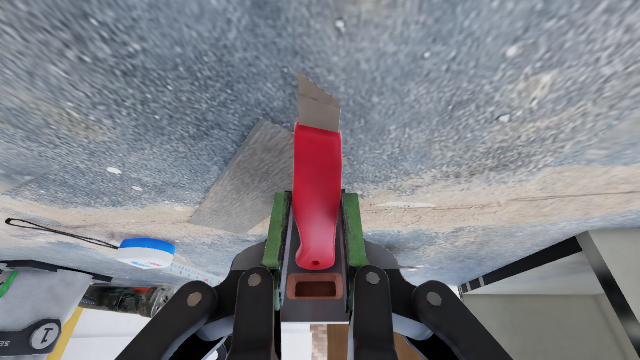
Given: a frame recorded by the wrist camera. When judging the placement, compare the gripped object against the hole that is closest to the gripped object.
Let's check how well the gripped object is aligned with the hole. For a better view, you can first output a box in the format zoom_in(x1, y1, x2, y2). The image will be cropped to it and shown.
zoom_in(230, 170, 400, 340)
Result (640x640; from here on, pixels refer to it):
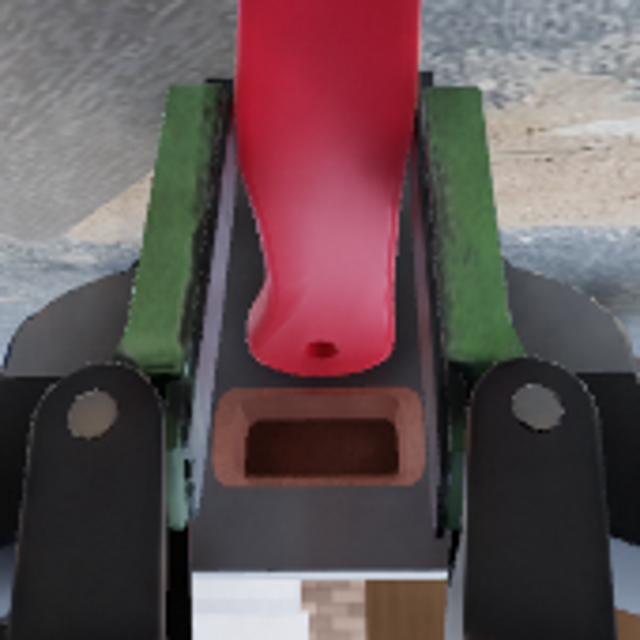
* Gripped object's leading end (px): [320, 358]
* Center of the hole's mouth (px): [319, 435]
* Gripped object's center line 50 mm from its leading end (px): [320, 226]
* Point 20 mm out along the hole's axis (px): [316, 416]
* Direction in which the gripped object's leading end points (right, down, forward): [-0.01, 0.65, 0.76]

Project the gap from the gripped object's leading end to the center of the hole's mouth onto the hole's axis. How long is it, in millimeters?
Hard to tell when looking along the axis: probably 0 to 8 mm. A look from the side would settle it.
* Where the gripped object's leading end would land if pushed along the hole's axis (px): [320, 362]

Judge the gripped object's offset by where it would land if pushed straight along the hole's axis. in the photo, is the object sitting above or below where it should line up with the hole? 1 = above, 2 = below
1

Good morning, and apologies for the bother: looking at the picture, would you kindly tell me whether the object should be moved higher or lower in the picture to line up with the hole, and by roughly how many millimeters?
Lower, by 13.0 mm

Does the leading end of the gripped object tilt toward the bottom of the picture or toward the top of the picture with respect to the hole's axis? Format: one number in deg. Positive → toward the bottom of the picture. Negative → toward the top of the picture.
9

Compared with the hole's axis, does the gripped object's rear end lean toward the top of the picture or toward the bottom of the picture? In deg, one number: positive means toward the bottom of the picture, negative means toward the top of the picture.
-9

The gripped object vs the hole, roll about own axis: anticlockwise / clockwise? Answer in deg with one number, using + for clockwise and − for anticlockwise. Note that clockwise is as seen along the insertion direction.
0
